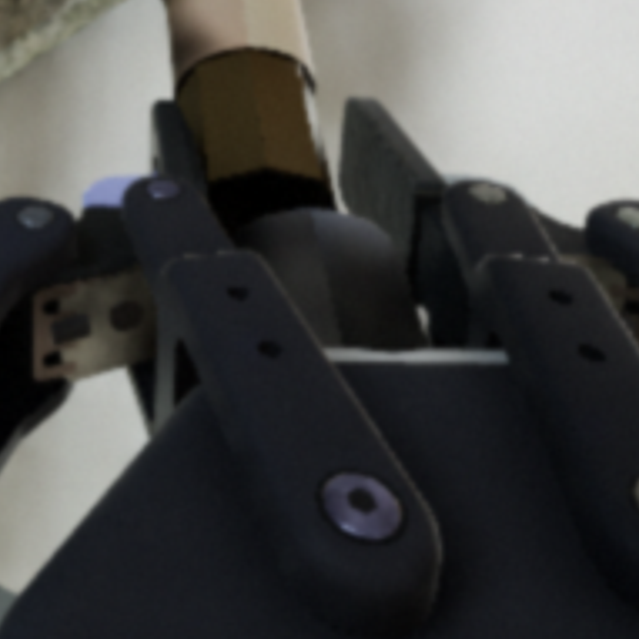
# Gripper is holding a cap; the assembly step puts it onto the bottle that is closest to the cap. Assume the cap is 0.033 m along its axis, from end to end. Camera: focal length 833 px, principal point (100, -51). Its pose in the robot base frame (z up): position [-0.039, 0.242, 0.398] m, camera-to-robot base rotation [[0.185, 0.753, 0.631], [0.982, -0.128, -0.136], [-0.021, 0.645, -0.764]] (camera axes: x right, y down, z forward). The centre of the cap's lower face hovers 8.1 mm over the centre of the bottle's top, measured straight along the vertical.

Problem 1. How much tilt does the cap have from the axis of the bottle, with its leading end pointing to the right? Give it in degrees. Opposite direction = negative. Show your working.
Leading end at (300, 264)
10 mm back along its center line: (312, 322)
If it were straight, that would be at (311, 325)
The difference has a component of 2.0 px to the right
At about 6.64 px/mm, that's 2.0 / 6.64 = 0.3 mm
Its tail end leans asin(0.3 / 10) = 2° that way, so its leading end points to the left
So: -2
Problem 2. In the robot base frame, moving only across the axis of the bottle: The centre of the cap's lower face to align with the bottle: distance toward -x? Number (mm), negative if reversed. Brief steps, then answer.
Move to the right ≈ -5.1 mm, along [-0.03, 1.00, 0.00]
Move further from the camera ≈ -3.4 mm, along [1.00, 0.03, 0.00]
x: -5.1 × -0.03 + -3.4 × 1.0 = -3.2 mm
So: +3.2
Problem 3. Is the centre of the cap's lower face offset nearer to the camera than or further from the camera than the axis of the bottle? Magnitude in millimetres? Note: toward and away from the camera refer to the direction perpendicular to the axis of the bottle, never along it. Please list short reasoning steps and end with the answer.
Leading end at (300, 264), bottle at (261, 212)
Gap along the axis ≈ 8.1 mm
Pushed straight on, it lands at (292, 220)
Its miss has a component of 11.2 px further from the camera
Scale that way ≈ 3.27 px/mm
Offset = 11.2 / 3.27 = 3.4 mm
So: 3.4 mm further
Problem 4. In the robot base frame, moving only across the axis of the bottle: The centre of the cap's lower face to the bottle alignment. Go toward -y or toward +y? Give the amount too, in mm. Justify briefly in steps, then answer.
Move to the right ≈ -5.1 mm, along [-0.03, 1.00, 0.00]
Move further from the camera ≈ -3.4 mm, along [1.00, 0.03, 0.00]
y: -5.1 × 1.0 + -3.4 × 0.03 = -5.2 mm
So: 5.2 mm -y
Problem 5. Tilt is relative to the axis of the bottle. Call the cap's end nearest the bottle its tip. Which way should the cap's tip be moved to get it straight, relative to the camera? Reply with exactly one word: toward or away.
toward
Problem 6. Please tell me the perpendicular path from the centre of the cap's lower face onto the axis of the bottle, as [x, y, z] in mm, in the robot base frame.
[-3.2, -5.2, 0.0]
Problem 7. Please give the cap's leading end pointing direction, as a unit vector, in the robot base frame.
[0.09, -0.03, -1.00]
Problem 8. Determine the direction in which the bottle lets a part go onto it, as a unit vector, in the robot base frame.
[0.00, 0.00, -1.00]
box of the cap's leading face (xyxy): [206, 204, 396, 317]
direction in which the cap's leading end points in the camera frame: [0.01, -0.57, 0.82]
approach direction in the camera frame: [0.02, -0.65, 0.76]
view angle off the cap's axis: 56°
